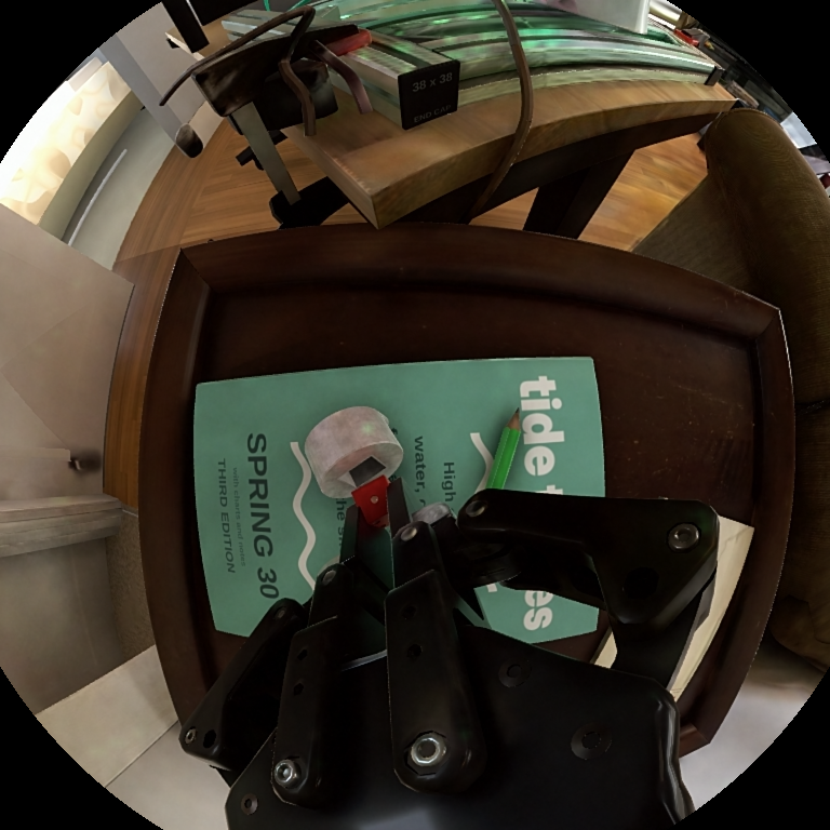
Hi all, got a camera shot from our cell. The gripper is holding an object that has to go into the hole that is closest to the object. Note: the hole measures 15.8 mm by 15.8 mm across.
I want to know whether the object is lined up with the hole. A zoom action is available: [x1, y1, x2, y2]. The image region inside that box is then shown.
[300, 410, 420, 530]
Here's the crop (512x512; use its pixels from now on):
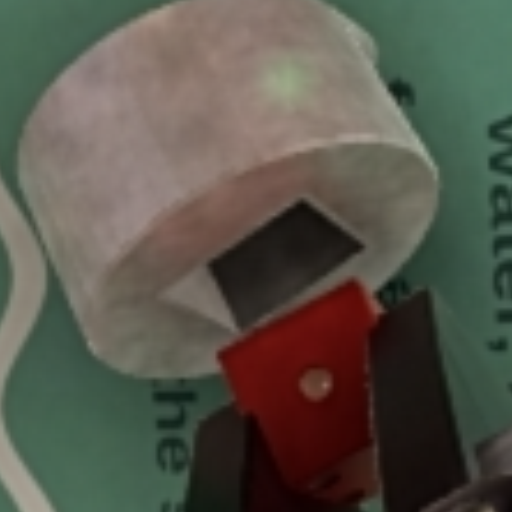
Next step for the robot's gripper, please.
Tilt the object's rear end 3 degrees right, pivoting on its leading end. Twist it 6 degrees counterclockwise, as seen from its rear end. Move the object 2 mm toward the camera. Then slide it straight in.
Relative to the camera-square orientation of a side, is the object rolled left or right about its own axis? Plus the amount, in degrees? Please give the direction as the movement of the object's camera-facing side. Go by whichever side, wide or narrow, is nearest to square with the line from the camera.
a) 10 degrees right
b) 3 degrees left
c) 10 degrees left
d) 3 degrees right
c
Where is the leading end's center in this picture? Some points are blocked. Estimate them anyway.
(309, 337)
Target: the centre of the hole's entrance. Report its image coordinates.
(269, 269)
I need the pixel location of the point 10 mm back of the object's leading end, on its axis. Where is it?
(352, 427)
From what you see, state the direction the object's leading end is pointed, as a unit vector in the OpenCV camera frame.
[-0.44, -0.73, 0.53]
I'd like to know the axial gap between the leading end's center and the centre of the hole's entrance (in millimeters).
7
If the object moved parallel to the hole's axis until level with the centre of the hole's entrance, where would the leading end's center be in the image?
(276, 276)
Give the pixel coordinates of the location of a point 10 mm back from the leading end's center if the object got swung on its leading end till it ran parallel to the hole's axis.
(358, 424)
